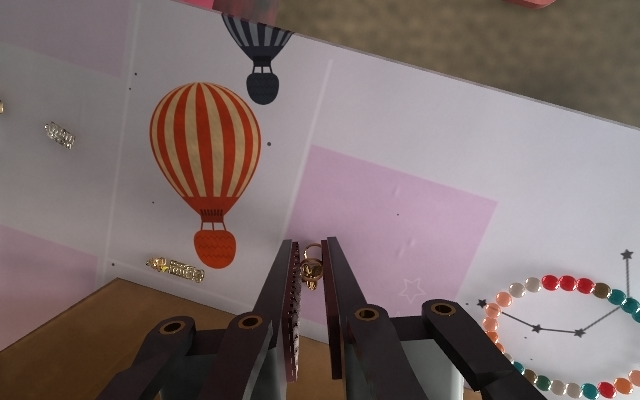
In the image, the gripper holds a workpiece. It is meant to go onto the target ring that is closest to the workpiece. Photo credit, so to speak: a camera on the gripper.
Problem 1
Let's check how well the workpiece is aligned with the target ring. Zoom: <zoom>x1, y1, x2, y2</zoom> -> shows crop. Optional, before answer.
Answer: <zoom>260, 210, 360, 310</zoom>
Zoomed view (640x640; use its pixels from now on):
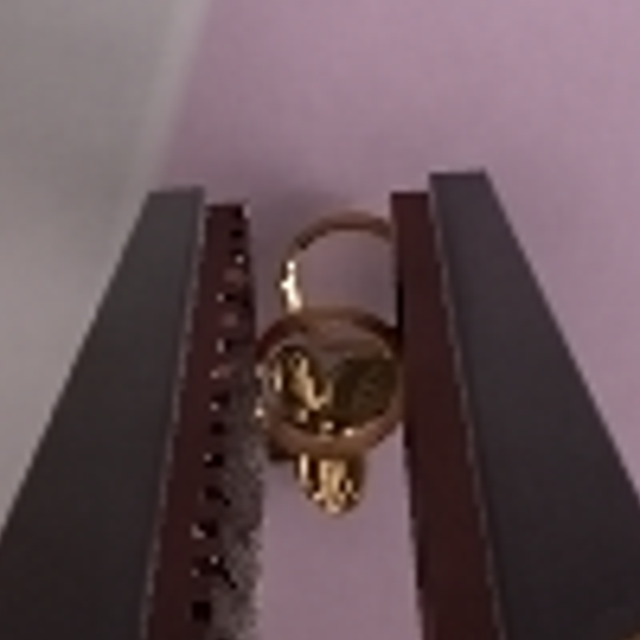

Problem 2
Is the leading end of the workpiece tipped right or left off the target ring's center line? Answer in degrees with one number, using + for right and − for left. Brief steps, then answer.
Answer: Leading end at [325, 376]
10 mm back along its center line: [325, 442]
If it were straight, that would be at [304, 436]
The difference has a component of 22.4 px right
At about 14.02 px/mm, that's 22.4 / 14.02 = 1.6 mm
Its tail end leans asin(1.6 / 10) = 9° that way, so its leading end points left
=> -9

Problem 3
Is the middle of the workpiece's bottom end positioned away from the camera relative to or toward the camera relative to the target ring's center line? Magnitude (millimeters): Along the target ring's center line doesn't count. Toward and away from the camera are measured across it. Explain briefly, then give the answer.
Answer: Leading end at [325, 376], target ring at [356, 293]
Gap along the axis ≈ 15.9 mm
Pushed straight on, it lands at [353, 294]
Its miss has a component of 2.1 px away from the camera
Scale that way ≈ 11.16 px/mm
Offset = 2.1 / 11.16 = 0.2 mm
=> away, 0.2 mm

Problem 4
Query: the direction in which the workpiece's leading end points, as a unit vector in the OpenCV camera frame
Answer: [-0.03, -0.28, 0.96]
